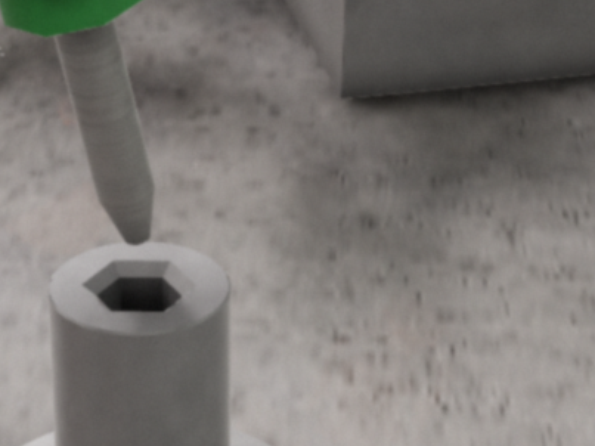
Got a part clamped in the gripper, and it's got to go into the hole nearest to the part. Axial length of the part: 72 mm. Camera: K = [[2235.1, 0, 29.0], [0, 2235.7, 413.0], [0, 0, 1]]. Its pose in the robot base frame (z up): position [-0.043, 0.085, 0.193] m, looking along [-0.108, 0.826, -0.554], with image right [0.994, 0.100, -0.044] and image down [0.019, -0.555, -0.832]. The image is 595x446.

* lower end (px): x=138, y=239
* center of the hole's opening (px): x=138, y=285
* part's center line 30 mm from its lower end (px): x=81, y=15
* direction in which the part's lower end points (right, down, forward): [0.24, 0.78, 0.57]
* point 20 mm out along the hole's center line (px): x=135, y=135
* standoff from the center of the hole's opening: 5.9 mm
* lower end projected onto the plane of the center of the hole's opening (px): x=139, y=282
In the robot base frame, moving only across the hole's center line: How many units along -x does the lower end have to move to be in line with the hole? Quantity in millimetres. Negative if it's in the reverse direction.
0.0
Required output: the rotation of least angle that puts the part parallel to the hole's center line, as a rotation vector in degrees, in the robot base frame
[-4, 11, 0]
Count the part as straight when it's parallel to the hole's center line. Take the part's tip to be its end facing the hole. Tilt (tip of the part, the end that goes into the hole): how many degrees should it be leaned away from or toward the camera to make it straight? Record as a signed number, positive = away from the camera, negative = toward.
-3°
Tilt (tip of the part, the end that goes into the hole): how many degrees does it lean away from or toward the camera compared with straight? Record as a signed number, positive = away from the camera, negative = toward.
3°
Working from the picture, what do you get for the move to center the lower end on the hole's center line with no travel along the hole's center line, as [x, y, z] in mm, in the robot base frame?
[0.0, -0.7, 0.0]
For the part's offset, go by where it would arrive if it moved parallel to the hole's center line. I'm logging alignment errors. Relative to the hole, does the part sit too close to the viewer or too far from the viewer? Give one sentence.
It sits too far from the viewer.
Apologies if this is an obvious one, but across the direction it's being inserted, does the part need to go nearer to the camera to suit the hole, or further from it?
nearer
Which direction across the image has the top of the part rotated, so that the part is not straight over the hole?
Left
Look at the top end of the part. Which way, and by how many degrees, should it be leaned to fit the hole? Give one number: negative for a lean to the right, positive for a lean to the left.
-11°
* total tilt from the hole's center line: 12 degrees
